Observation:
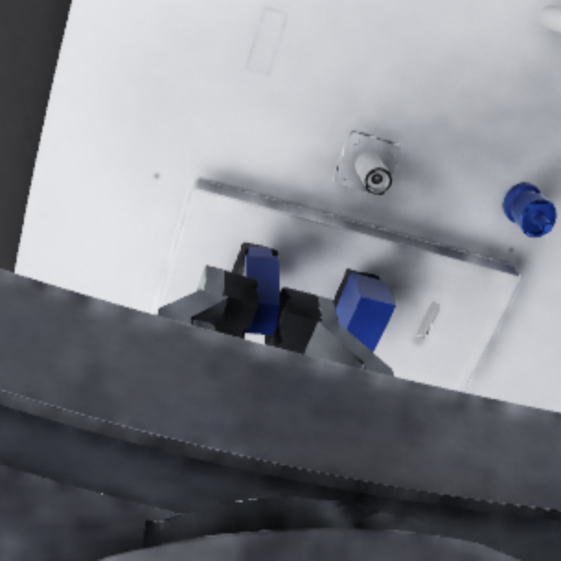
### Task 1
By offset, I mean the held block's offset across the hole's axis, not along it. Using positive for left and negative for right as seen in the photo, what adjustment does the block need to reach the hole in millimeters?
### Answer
+3 mm
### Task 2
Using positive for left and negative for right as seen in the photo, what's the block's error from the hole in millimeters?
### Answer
-3 mm
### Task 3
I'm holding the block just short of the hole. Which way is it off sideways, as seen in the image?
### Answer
Right.
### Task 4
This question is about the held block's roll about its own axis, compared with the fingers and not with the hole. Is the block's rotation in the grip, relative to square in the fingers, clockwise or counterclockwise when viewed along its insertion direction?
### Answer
Counterclockwise
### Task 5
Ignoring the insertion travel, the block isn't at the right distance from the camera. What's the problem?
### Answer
It's too close to the camera.
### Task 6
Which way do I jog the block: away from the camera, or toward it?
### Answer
away
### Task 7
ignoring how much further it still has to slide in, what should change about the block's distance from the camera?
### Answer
make it farther
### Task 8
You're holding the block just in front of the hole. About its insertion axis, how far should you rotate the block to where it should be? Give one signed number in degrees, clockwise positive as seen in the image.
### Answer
+12°
